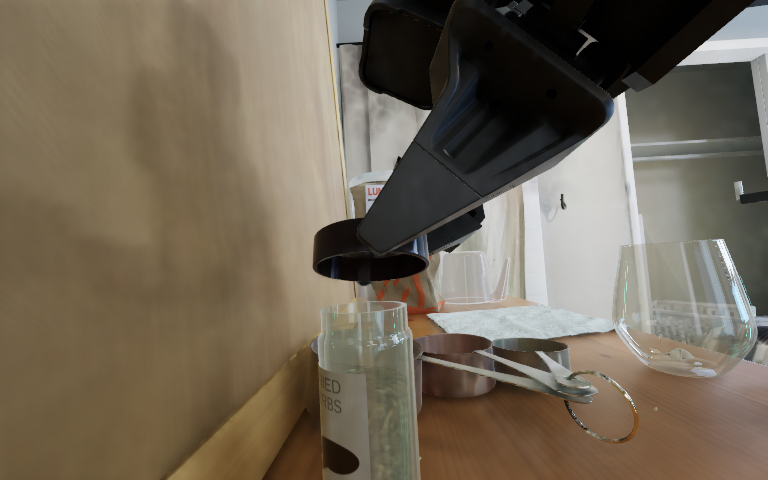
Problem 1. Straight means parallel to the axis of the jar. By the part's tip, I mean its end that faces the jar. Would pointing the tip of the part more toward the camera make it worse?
Yes

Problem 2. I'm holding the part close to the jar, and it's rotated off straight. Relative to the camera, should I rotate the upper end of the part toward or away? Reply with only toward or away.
toward

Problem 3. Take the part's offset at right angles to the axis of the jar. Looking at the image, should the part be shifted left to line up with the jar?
Yes

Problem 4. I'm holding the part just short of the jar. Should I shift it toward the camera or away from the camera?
I should shift it away from the camera.

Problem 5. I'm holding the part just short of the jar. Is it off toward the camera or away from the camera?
It's off toward the camera.

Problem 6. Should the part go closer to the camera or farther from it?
Farther

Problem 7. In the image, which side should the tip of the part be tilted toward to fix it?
Right

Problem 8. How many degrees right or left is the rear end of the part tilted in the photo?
2° right.

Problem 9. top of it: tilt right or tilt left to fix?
left
